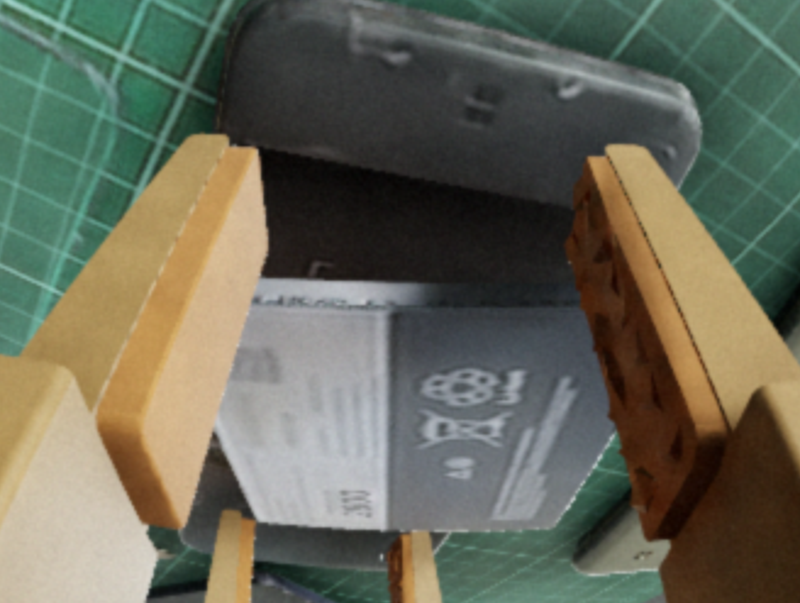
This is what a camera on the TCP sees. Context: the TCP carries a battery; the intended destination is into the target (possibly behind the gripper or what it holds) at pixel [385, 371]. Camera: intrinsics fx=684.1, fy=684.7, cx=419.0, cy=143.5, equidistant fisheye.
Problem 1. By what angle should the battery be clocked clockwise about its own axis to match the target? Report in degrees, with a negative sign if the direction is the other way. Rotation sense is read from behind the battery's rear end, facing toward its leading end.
14

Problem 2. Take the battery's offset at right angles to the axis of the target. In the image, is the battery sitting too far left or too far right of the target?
Right

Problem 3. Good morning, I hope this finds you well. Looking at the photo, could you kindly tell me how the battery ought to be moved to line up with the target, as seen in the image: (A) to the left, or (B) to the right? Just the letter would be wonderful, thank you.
A

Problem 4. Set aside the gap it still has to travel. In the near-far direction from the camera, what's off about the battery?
It's too near the camera.

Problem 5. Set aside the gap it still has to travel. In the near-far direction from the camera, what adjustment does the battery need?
Move it farther from the camera.

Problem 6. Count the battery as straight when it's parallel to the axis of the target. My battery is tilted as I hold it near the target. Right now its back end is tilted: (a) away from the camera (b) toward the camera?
a

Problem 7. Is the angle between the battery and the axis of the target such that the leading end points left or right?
right

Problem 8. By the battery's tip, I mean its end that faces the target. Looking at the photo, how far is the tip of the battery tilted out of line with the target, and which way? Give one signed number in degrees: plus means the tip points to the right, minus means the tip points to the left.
5°
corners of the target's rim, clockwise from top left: (231, 140), (651, 221), (475, 492), (192, 462)
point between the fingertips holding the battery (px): (415, 203)
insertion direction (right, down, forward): [-0.08, -0.53, 0.84]
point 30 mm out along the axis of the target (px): (396, 527)
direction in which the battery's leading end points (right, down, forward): [0.01, -0.64, 0.77]
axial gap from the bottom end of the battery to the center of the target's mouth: 16.0 mm
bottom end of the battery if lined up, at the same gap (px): (390, 448)
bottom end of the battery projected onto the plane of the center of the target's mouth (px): (406, 354)
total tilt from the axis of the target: 9°
